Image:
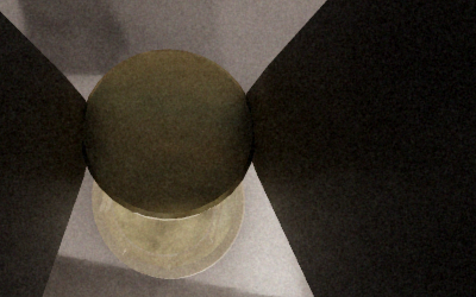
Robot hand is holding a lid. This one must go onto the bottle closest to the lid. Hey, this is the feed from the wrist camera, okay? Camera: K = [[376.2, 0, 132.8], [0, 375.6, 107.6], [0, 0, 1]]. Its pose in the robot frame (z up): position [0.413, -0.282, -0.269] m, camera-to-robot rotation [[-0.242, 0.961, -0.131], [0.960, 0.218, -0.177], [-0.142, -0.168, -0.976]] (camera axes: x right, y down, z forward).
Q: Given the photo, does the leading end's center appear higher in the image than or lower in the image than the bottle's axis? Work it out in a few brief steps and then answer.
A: Leading end at (166, 138), bottle at (161, 203)
Gap along the axis ≈ 8.4 mm
Pushed straight on, it lands at (168, 141)
Its miss has a component of 62.6 px up in the image
Scale that way ≈ 4.02 px/mm
Offset = 62.6 / 4.02 = 15.6 mm
So: Higher

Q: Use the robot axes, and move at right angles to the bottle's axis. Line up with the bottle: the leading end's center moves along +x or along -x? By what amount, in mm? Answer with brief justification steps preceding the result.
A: Move right ≈ -2.0 mm, along [-0.24, 0.97, 0.00]
Move down in the image ≈ 15.6 mm, along [0.97, 0.24, 0.00]
x: -2.0 × -0.24 + 15.6 × 0.97 = 15.6 mm
So: +x, 15.6 mm

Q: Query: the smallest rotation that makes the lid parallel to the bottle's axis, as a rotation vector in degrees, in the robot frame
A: [1, 9, 0]

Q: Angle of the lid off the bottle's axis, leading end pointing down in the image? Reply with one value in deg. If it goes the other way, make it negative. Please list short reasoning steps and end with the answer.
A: Leading end at (166, 138)
10 mm back along its center line: (166, 126)
If it were straight, that would be at (163, 133)
The difference has a component of 7.4 px up in the image
At about 4.79 px/mm, that's 7.4 / 4.79 = 1.5 mm
Its back end leans asin(1.5 / 10) = 9° that way, so its leading end points down in the image
So: 9

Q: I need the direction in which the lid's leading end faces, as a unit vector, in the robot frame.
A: [0.16, -0.02, -0.99]

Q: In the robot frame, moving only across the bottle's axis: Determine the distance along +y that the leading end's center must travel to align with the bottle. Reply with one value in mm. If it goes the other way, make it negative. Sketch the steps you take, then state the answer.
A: Move right ≈ -2.0 mm, along [-0.24, 0.97, 0.00]
Move down in the image ≈ 15.6 mm, along [0.97, 0.24, 0.00]
y: -2.0 × 0.97 + 15.6 × 0.24 = 1.8 mm
So: 1.8

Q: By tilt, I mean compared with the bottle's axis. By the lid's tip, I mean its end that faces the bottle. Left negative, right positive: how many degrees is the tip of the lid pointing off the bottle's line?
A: -3°
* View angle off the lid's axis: 14°
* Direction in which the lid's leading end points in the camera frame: [0.08, 0.32, 0.94]
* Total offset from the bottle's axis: 15.7 mm
